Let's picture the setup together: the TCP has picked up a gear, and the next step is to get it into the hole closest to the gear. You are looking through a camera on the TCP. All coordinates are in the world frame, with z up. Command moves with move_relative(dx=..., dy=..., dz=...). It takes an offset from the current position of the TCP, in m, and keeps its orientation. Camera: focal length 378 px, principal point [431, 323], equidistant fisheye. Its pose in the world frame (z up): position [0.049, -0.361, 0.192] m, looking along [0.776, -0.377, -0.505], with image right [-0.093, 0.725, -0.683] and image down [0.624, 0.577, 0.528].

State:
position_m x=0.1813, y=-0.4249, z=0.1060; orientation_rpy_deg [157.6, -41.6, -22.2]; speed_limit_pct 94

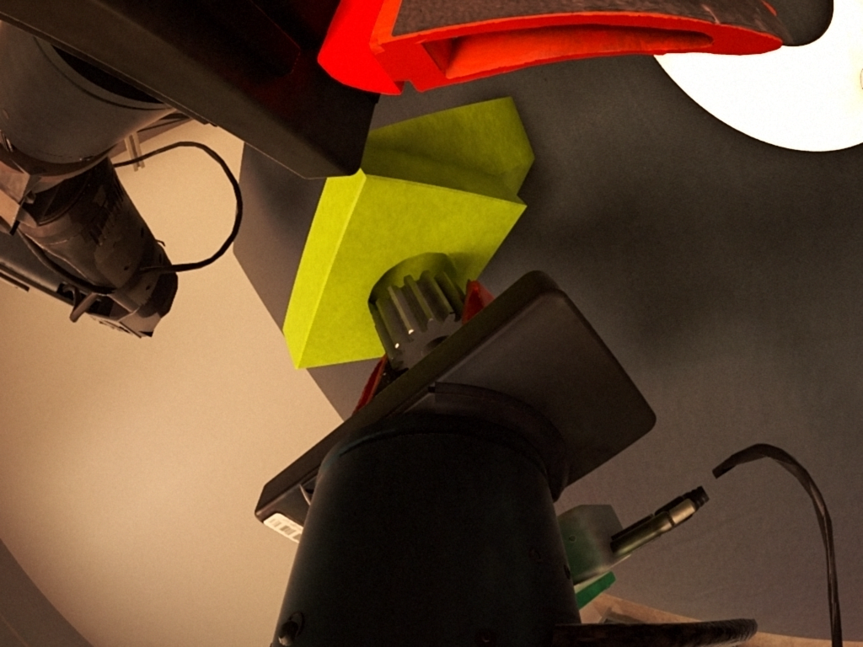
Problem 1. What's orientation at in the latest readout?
[157.6, -41.6, -22.2]

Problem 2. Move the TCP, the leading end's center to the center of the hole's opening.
move_relative(dx=-0.0010, dy=-0.0069, dz=-0.0055)
